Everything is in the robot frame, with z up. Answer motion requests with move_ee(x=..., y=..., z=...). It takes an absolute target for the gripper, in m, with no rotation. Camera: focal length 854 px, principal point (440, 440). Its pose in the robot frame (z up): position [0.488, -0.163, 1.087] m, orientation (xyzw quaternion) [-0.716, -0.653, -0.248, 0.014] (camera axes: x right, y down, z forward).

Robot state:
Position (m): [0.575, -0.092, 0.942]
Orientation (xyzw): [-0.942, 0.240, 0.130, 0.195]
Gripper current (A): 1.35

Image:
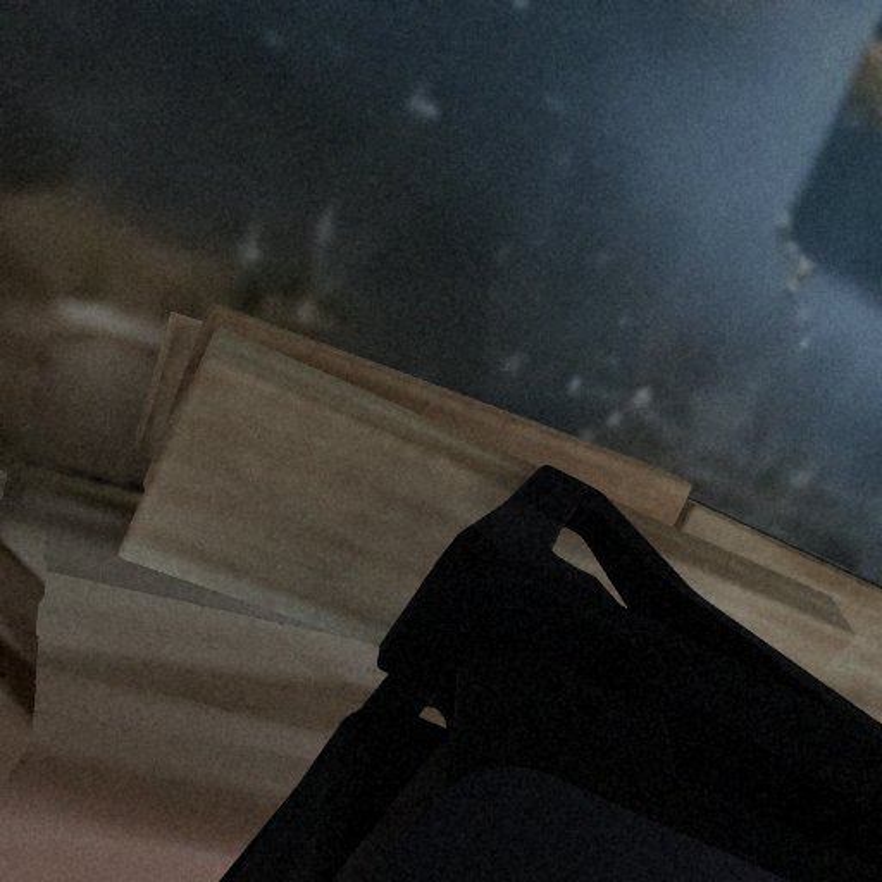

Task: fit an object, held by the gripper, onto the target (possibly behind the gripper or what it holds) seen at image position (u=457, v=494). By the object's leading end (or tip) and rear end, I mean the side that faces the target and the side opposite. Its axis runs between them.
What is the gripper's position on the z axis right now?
0.942
